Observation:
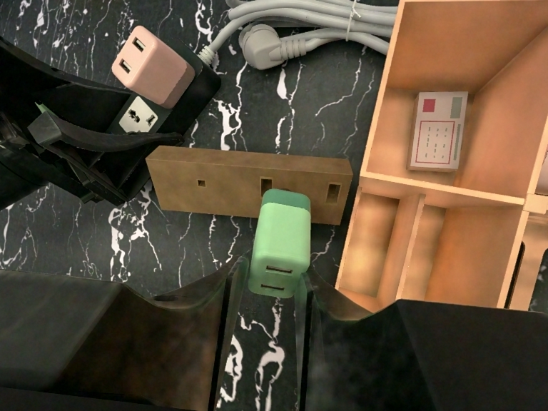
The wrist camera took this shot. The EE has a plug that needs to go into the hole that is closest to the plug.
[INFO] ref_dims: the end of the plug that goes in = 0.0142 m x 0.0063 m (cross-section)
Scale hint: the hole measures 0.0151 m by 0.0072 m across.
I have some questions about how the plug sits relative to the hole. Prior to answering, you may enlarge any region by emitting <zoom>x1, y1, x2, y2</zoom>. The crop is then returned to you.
<zoom>220, 170, 330, 280</zoom>
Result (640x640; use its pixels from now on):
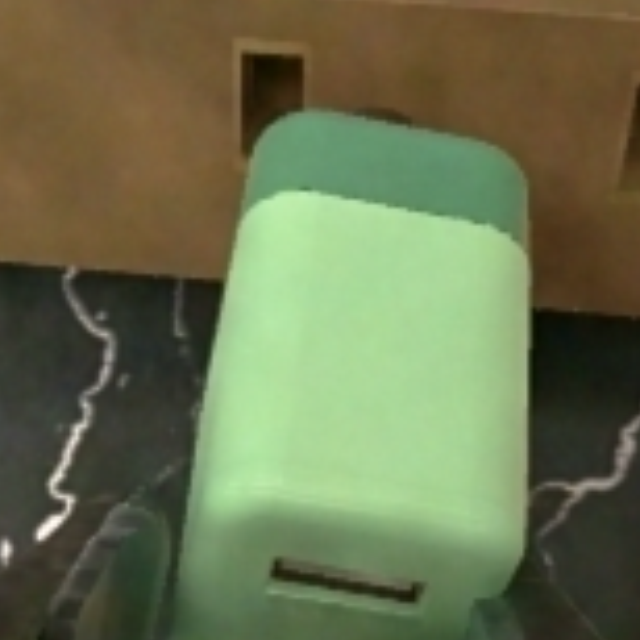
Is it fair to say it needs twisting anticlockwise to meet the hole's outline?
Yes
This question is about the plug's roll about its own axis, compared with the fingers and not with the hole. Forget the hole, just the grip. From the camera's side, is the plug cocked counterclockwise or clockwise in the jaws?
clockwise
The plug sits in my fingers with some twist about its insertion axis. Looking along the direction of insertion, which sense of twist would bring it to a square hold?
Counterclockwise
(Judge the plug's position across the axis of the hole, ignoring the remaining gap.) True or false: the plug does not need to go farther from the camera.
True
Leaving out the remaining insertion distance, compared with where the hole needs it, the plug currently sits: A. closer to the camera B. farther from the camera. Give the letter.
B
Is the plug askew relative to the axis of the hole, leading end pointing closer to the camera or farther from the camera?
closer
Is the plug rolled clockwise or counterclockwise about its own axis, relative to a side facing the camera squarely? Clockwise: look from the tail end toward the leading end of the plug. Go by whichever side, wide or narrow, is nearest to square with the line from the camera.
clockwise
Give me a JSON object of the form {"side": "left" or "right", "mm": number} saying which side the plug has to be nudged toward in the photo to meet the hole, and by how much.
{"side": "left", "mm": 12}
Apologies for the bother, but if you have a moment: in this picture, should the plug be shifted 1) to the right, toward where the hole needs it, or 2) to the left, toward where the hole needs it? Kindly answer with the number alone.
2
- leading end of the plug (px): [371, 152]
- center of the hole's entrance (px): [271, 109]
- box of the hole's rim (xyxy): [240, 51, 304, 165]
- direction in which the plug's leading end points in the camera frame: [0.09, -0.70, 0.71]
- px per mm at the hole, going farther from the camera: 7.2
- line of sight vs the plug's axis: 42.5 degrees
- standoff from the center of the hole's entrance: 4 mm
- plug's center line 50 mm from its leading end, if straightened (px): [336, 486]
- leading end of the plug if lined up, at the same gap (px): [267, 128]
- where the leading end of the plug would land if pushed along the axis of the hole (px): [374, 133]
